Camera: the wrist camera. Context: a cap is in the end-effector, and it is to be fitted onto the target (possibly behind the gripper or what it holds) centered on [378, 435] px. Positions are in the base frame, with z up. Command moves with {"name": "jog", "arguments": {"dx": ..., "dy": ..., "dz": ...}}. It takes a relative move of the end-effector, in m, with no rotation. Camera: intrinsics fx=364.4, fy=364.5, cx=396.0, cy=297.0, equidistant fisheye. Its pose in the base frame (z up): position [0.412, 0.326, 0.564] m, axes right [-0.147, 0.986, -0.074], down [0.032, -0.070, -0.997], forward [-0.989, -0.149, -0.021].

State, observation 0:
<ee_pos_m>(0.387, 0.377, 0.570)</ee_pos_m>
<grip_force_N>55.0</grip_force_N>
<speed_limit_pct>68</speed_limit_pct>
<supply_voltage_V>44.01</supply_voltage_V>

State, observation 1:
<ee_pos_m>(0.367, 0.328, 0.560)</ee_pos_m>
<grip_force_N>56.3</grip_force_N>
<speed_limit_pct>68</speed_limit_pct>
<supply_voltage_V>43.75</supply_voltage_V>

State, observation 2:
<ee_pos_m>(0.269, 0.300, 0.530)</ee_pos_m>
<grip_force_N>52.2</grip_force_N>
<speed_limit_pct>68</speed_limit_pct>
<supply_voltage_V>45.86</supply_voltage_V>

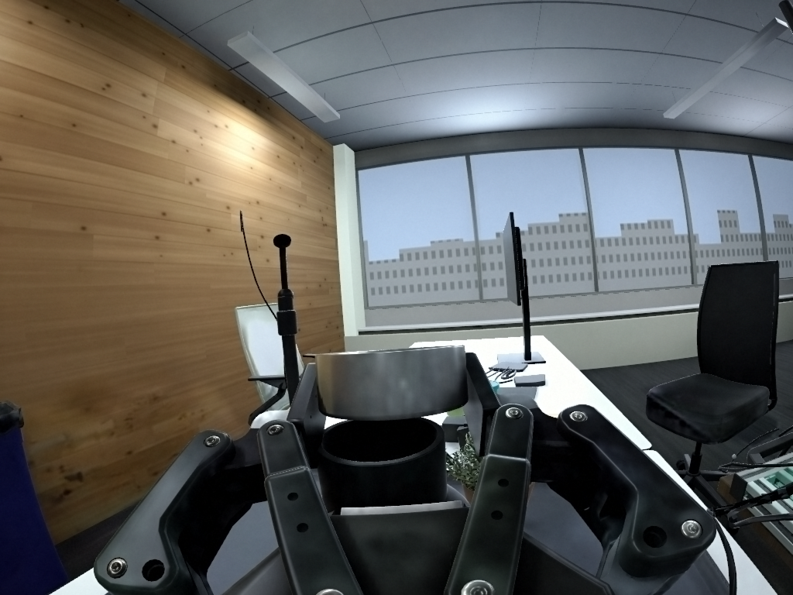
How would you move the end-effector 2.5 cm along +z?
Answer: {"name": "jog", "arguments": {"dx": 0.000, "dy": 0.000, "dz": 0.025}}
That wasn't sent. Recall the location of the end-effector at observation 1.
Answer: (0.367, 0.328, 0.560)
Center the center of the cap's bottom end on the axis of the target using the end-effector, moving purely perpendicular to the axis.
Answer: {"name": "jog", "arguments": {"dx": 0.007, "dy": -0.005, "dz": 0.000}}
